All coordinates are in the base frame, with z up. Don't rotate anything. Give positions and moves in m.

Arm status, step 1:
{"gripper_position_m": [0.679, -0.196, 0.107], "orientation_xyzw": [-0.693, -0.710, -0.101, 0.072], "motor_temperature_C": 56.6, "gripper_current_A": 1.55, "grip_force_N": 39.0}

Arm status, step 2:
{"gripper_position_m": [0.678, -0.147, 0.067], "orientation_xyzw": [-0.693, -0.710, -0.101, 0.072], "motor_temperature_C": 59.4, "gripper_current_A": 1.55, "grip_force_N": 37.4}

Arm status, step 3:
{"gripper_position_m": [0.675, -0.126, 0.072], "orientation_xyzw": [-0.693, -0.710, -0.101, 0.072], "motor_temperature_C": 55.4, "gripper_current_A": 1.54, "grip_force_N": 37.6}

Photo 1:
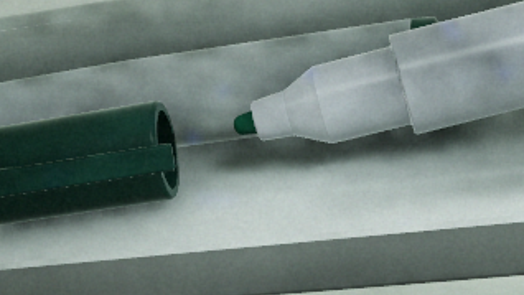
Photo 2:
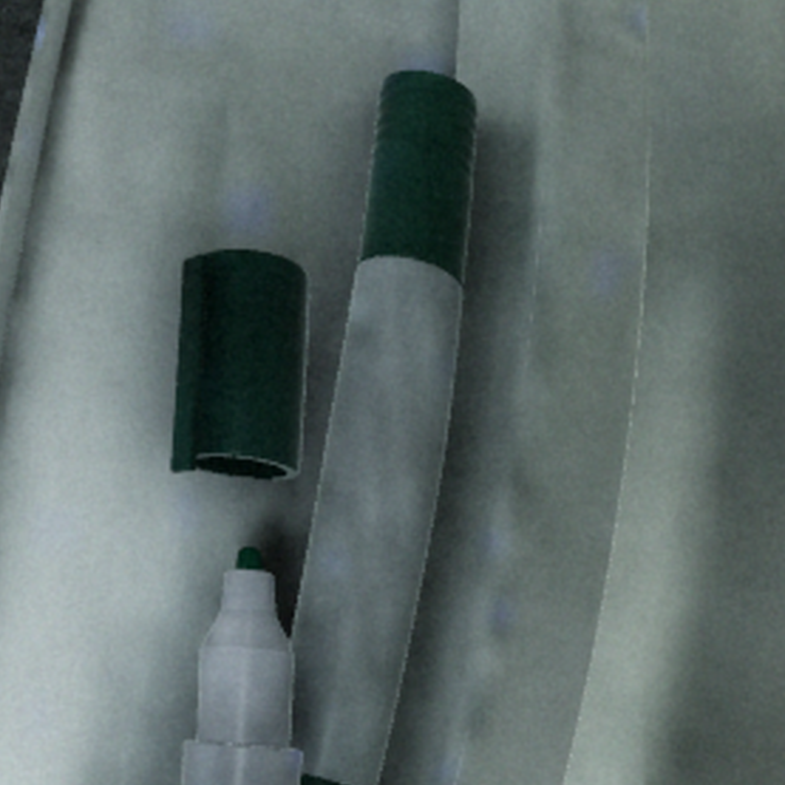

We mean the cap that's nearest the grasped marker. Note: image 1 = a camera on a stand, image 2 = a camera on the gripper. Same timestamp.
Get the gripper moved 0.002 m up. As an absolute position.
[0.675, -0.126, 0.074]
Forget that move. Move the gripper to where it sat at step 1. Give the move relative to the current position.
[0.004, -0.070, 0.035]
